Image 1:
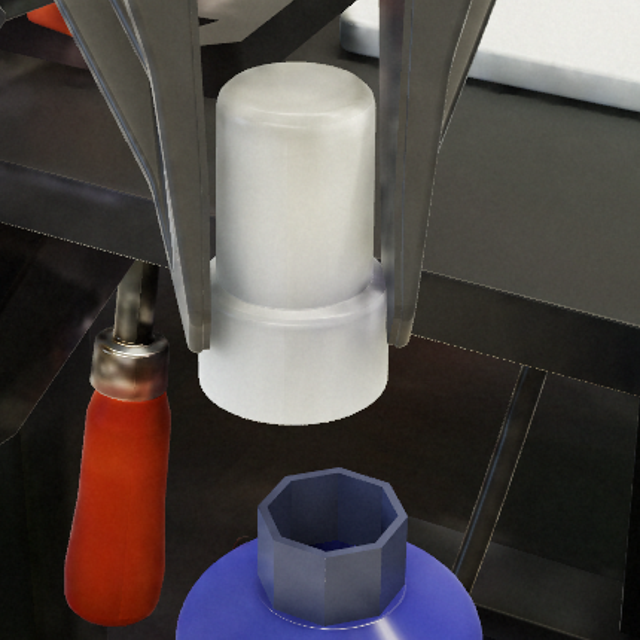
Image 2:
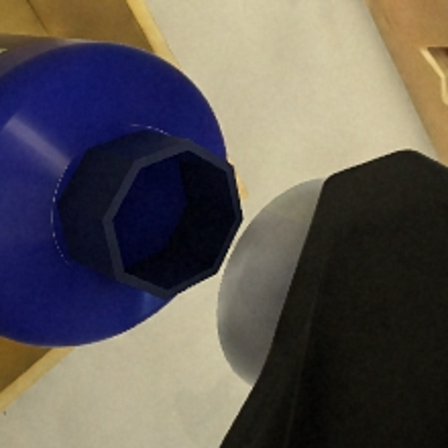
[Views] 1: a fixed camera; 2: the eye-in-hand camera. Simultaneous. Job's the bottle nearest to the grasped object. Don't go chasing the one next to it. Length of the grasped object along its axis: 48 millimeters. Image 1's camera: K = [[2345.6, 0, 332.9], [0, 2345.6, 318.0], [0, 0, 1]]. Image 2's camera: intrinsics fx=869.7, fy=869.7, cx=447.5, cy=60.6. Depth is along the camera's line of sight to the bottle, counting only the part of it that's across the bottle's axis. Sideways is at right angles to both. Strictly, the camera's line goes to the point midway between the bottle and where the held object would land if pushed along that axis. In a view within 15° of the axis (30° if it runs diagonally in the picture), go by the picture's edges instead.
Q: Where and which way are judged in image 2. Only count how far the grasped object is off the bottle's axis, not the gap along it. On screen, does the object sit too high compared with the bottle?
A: No
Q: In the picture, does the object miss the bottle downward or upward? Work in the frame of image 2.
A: It misses downward in the picture.
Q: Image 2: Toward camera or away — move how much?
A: 5.8 mm toward the camera.
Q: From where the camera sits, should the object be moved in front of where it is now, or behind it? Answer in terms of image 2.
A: in front
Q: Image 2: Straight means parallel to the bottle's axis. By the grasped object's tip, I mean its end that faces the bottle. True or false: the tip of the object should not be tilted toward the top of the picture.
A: True
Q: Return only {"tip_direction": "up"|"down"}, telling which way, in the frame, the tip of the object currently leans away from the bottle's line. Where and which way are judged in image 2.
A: {"tip_direction": "up"}
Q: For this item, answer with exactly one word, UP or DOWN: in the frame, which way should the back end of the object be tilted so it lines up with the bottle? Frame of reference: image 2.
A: UP
